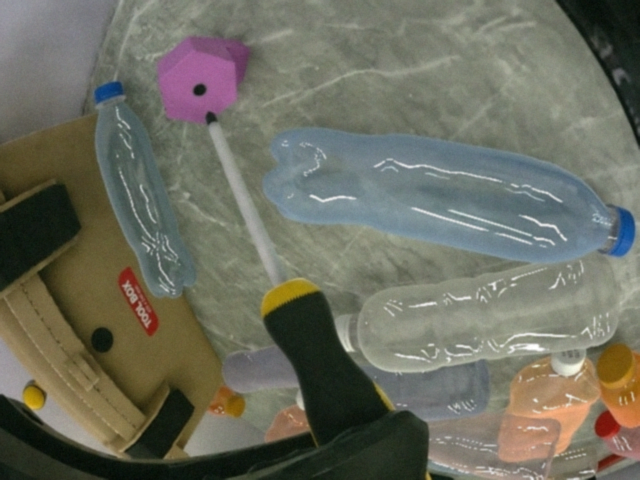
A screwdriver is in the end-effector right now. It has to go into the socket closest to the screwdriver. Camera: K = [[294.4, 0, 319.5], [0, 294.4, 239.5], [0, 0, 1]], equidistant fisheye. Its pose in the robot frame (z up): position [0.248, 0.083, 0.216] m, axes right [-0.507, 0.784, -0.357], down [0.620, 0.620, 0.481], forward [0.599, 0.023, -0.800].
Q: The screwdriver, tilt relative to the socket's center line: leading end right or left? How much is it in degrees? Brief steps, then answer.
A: Leading end at (208, 112)
50 mm back along its center line: (236, 182)
If it were straight, that would be at (233, 176)
The difference has a component of 1.0 px right
At about 2.51 px/mm, that's 1.0 / 2.51 = 0.4 mm
Its back end leans asin(0.4 / 50) = 0° that way
Final answer: 0°

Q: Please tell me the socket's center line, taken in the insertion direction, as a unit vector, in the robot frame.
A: [0.00, -0.82, -0.57]

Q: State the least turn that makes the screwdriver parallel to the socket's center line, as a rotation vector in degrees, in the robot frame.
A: [4, -2, 3]

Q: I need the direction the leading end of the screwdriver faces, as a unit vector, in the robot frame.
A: [-0.07, -0.85, -0.52]

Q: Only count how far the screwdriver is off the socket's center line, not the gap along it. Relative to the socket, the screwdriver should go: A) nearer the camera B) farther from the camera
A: A

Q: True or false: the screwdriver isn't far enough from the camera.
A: False

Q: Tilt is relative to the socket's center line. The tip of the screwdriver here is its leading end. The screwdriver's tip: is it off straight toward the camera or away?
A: Toward, by 5°.

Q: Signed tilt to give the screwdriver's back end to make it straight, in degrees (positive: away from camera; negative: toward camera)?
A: -5°

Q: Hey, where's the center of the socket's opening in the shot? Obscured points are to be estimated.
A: (199, 90)

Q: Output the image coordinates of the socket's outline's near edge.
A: (198, 84)

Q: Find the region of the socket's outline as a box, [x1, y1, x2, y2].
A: [193, 84, 206, 95]

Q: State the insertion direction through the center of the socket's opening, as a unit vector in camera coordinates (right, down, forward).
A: [-0.44, -0.78, 0.44]

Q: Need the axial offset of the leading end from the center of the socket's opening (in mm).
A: 23.8

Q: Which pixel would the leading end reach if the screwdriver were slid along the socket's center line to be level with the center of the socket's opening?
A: (201, 92)
